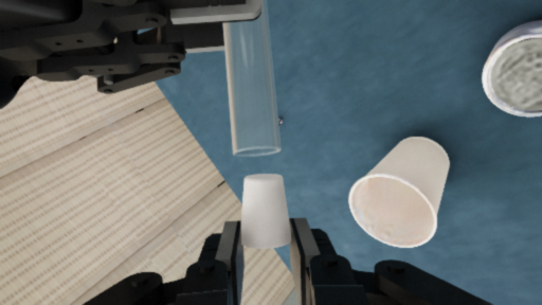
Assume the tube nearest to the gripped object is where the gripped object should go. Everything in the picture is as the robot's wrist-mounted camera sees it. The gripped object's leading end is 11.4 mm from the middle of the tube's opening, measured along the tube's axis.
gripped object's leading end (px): [263, 176]
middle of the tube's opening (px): [257, 152]
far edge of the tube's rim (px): [257, 155]
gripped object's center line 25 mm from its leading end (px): [265, 238]
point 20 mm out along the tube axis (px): [261, 199]
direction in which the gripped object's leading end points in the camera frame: [-0.03, -1.00, -0.08]
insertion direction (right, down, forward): [-0.09, -0.98, 0.15]
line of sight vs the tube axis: 81°
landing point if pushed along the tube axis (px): [260, 147]
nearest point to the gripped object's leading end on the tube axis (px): [259, 179]

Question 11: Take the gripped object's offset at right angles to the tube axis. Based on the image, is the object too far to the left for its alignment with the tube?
No

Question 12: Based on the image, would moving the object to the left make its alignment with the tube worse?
No

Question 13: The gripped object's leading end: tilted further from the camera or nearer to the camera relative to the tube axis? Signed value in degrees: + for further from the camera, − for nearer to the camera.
-13

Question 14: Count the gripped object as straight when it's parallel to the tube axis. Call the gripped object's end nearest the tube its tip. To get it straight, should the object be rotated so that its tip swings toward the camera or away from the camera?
Away from the camera

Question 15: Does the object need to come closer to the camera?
No.

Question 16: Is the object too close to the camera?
Yes.

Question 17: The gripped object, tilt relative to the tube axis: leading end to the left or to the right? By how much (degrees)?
right, 3°

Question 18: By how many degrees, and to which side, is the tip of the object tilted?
3° to the right
